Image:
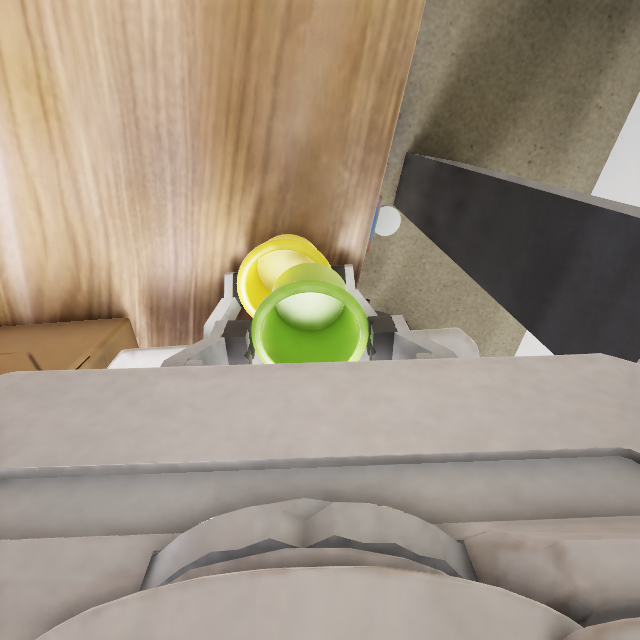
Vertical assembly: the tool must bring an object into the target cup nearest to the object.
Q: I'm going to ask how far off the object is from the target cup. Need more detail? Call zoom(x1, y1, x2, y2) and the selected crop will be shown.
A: zoom(220, 230, 440, 450)
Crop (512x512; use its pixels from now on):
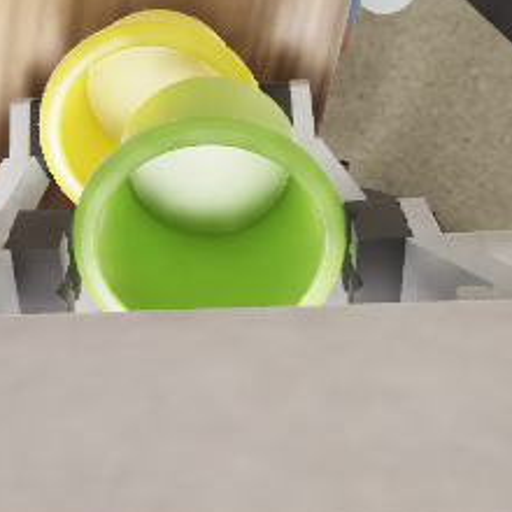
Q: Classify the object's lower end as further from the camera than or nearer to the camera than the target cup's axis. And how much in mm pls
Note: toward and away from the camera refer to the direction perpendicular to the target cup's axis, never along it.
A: Nearer, 2.7 mm
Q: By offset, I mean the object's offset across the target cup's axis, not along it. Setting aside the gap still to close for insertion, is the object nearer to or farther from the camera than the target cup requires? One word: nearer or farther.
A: nearer
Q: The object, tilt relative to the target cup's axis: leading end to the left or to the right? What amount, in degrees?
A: Right, 0.2 degrees
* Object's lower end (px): (209, 160)
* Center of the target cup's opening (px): (153, 136)
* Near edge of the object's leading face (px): (215, 75)
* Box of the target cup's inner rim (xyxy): [59, 46, 246, 218]
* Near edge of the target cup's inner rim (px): (157, 46)
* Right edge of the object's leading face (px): (298, 165)
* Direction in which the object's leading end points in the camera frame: [-0.03, -0.49, 0.87]
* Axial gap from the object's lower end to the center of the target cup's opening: 17.9 mm
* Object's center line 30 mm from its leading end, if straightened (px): (210, 225)
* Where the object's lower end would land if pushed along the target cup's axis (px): (208, 129)
